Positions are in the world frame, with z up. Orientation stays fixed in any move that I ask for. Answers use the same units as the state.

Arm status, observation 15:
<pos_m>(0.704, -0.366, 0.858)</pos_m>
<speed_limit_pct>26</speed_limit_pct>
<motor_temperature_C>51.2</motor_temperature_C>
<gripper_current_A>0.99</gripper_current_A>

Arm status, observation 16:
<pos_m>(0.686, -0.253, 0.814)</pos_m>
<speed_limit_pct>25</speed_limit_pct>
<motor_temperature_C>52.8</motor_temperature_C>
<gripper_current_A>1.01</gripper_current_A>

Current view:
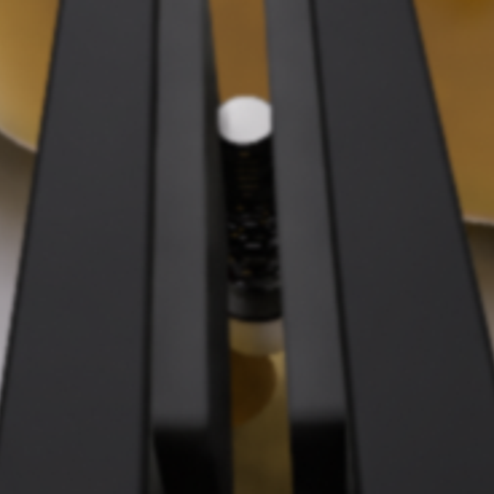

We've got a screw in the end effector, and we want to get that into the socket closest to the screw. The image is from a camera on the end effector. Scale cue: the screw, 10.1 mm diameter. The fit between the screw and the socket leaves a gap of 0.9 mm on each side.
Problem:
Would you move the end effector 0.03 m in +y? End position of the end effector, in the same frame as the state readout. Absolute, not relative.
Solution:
(0.686, -0.223, 0.814)
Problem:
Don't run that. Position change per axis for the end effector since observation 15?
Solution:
(-0.018, 0.113, -0.044)
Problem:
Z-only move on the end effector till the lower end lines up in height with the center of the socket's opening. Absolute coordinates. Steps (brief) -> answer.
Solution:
Now at (0.686, -0.253, 0.814)
Move by (0.000, 0.000, -0.010)
x: 0.686 + 0.000 = 0.686
y: -0.253 + 0.000 = -0.253
z: 0.814 - 0.010 = 0.804
=> (0.686, -0.253, 0.804)
